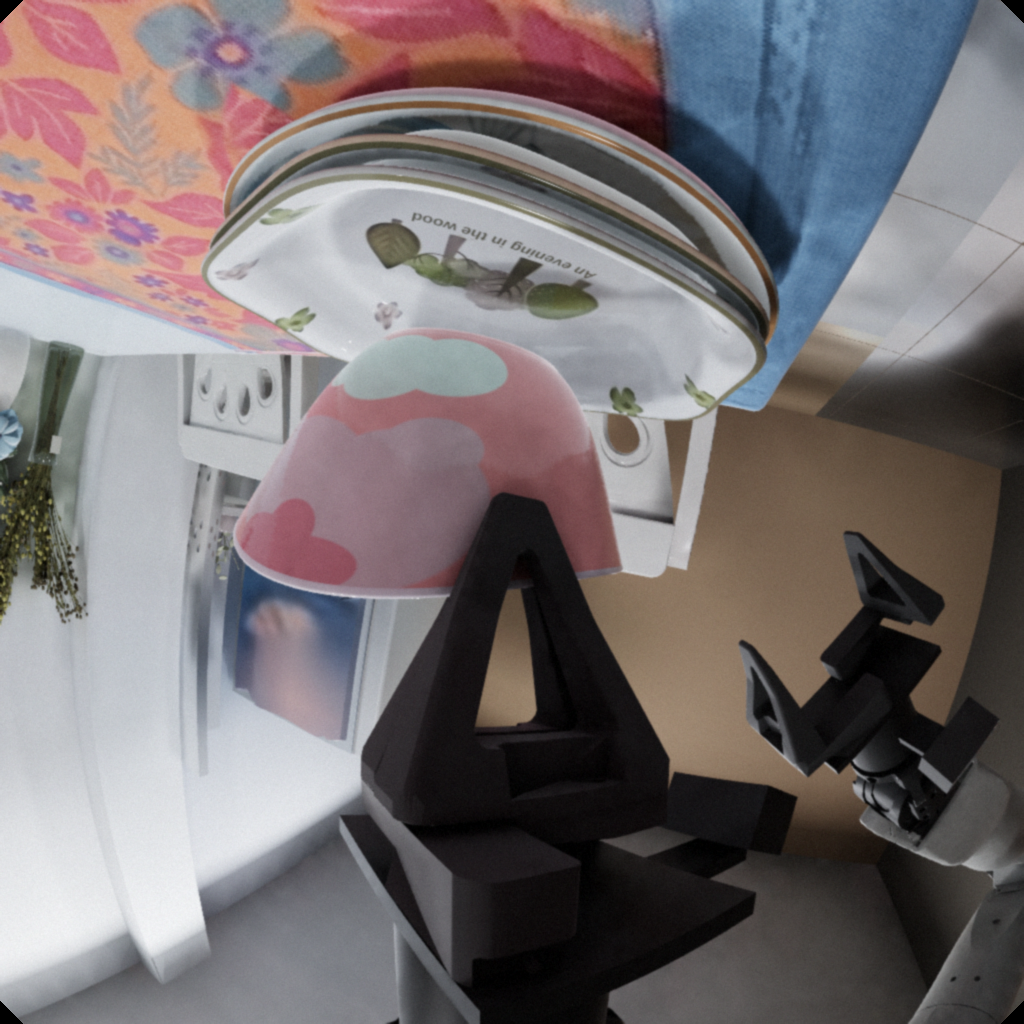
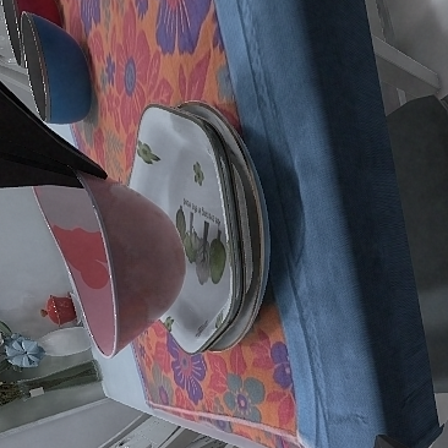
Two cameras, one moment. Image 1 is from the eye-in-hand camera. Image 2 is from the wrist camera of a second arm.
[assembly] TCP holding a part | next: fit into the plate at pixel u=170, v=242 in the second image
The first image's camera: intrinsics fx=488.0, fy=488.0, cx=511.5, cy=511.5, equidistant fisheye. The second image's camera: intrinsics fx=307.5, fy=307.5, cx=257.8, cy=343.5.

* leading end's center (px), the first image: (471, 359)
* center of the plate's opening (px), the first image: (474, 343)
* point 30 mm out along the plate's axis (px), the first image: (455, 421)
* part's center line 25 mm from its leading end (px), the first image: (457, 422)
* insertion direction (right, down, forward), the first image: [0.22, -0.98, -0.03]
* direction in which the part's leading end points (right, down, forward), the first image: [0.20, -0.98, -0.03]
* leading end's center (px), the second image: (167, 256)
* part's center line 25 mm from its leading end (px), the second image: (138, 258)
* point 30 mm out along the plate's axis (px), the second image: (135, 244)
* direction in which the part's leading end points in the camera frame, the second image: [0.77, -0.25, 0.59]
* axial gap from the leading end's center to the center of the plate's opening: 3.6 mm
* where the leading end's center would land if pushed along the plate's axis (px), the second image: (171, 256)
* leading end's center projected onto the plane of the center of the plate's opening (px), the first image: (473, 351)
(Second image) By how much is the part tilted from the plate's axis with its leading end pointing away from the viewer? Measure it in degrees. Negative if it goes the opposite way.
1
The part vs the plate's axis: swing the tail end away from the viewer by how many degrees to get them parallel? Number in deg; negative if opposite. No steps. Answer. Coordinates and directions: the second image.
1
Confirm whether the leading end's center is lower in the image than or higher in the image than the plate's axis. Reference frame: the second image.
lower
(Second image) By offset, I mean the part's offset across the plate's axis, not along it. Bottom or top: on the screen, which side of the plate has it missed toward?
bottom
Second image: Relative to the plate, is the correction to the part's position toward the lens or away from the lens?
Toward the lens
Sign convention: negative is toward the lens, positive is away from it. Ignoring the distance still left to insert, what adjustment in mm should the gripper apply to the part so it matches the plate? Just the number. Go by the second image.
-1.9
